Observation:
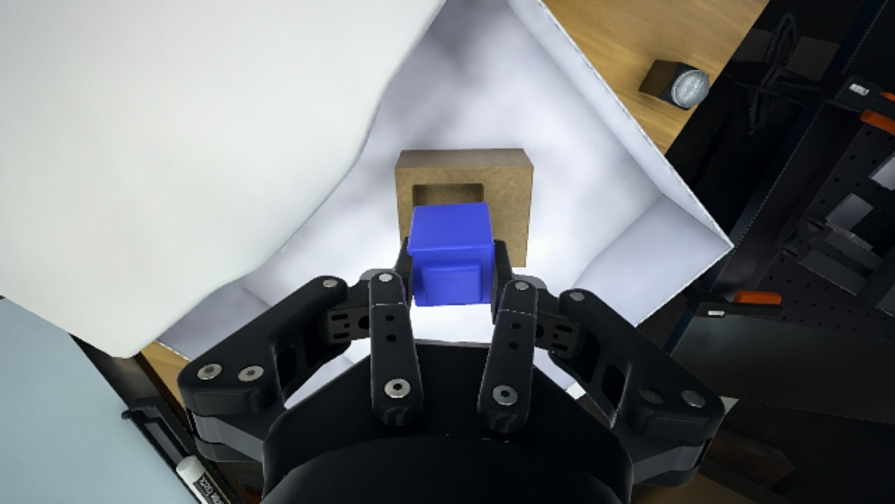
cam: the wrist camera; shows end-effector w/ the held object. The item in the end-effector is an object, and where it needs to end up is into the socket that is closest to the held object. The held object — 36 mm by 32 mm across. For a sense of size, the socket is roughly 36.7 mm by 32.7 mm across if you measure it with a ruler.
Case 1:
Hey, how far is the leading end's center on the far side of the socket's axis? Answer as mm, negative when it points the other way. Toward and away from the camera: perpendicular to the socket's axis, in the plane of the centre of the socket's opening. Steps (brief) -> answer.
Leading end at (452, 231), socket at (448, 213)
Gap along the axis ≈ 11.9 mm
Pushed straight in, it lands at (452, 221)
Its miss has a component of 7.7 px away from the camera
Scale that way ≈ 1.74 px/mm
Offset = 7.7 / 1.74 = 4.4 mm
So: 4.4
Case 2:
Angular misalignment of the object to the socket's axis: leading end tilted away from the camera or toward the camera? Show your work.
If it were straight, the object would be seen about 25° from end-on
It's seen about 31° from end-on
Its rear end leans 31 - 25 = 6° away from the camera, so its leading end points toward the camera
So: Toward
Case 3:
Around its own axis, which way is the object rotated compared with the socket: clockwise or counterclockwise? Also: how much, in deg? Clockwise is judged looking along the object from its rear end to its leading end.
Counterclockwise, 3°
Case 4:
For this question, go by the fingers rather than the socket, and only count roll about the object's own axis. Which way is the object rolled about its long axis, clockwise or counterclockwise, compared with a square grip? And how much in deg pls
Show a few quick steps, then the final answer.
Across its leading end, its midline runs from (417, 232) to (488, 229)
Square in the fingers, that would run from (417, 229) to (487, 232)
So it's rolled about 7° counterclockwise
So: Counterclockwise, 7°
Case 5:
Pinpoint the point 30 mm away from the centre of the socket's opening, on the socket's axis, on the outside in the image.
(447, 239)
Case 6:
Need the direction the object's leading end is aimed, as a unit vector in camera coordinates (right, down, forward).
[0.01, -0.56, 0.83]
